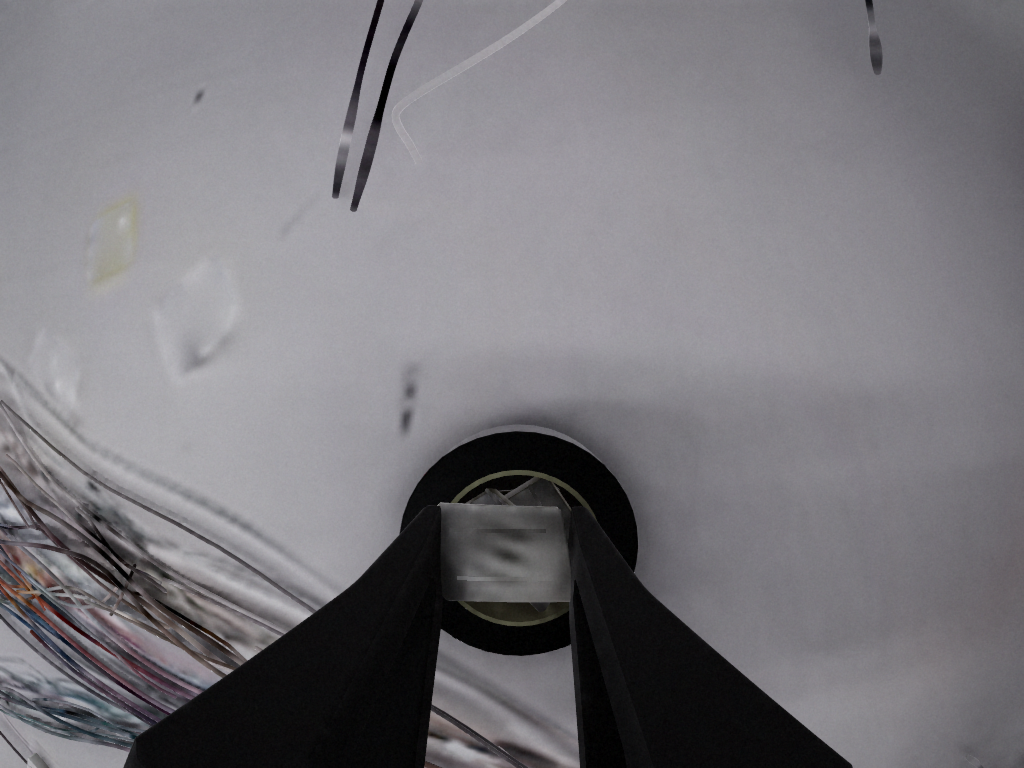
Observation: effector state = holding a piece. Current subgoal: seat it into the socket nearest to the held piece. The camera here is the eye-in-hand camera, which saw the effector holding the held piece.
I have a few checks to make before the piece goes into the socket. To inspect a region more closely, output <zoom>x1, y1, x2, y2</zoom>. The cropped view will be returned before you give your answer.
<zoom>380, 390, 660, 670</zoom>
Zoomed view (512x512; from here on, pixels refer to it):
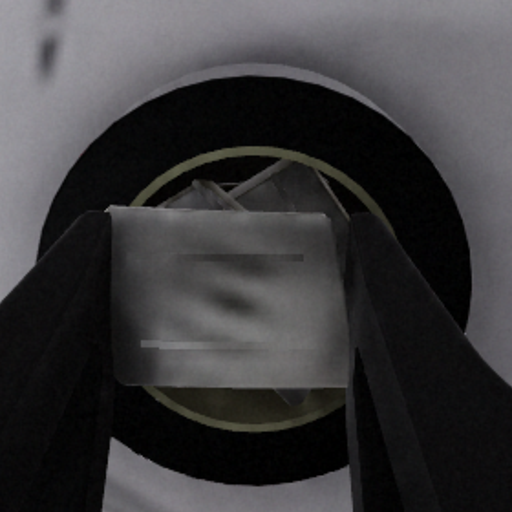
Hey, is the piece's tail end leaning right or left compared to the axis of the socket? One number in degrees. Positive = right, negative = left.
-1
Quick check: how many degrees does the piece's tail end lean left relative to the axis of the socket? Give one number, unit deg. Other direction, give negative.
1
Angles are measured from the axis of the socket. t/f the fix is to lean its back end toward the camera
false
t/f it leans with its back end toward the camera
true
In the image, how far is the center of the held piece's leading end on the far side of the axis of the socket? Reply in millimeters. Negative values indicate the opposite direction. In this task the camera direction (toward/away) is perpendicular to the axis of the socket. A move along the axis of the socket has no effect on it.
-2.9
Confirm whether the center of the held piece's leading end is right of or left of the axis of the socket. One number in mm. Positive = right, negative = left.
-2.7
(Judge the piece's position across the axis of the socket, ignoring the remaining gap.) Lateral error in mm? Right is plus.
-2.7 mm
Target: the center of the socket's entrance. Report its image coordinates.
(253, 296)
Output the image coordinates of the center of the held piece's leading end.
(232, 292)
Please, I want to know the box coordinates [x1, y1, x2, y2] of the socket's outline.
[111, 154, 397, 423]
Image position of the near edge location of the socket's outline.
(261, 154)
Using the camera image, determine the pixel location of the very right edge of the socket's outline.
(398, 301)
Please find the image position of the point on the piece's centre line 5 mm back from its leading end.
(230, 296)
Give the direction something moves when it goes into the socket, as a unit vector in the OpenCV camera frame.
[0.02, 0.00, 1.00]
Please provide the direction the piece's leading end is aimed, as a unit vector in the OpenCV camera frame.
[0.03, 0.23, 0.97]
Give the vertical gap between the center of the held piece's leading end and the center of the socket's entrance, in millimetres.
7.7
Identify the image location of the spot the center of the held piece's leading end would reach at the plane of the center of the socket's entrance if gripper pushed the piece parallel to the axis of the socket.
(233, 274)
